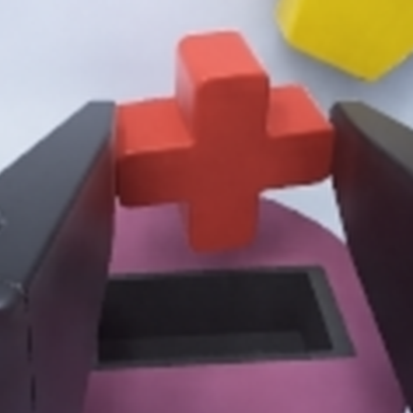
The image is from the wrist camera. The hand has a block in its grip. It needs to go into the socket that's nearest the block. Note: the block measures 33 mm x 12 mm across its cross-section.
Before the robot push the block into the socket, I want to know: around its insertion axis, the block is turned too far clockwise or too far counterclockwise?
Too far counterclockwise
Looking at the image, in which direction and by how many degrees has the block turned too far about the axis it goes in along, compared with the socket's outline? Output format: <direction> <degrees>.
counterclockwise 7.3
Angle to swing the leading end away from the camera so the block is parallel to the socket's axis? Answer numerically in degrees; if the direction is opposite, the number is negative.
-1.0
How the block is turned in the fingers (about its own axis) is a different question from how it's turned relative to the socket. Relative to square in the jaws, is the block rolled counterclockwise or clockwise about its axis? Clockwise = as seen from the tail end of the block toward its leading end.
Counterclockwise
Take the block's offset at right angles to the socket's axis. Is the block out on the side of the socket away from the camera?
Yes
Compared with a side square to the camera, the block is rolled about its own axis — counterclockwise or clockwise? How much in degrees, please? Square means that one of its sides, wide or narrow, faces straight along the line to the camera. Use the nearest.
Counterclockwise, 18.3°
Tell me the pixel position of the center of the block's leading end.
[212, 224]
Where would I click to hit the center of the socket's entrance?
[207, 314]
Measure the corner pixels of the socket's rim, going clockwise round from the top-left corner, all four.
[93, 281], [307, 271], [334, 350], [93, 363]
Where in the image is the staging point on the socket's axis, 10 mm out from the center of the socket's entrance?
[209, 267]
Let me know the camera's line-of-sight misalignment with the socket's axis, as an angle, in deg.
40.0°
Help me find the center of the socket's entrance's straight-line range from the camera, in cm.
12.4 cm
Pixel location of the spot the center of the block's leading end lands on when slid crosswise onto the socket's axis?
[209, 264]
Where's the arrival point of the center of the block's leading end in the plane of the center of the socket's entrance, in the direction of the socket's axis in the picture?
[210, 272]
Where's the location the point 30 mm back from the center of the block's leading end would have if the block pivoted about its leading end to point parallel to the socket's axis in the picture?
[219, 66]
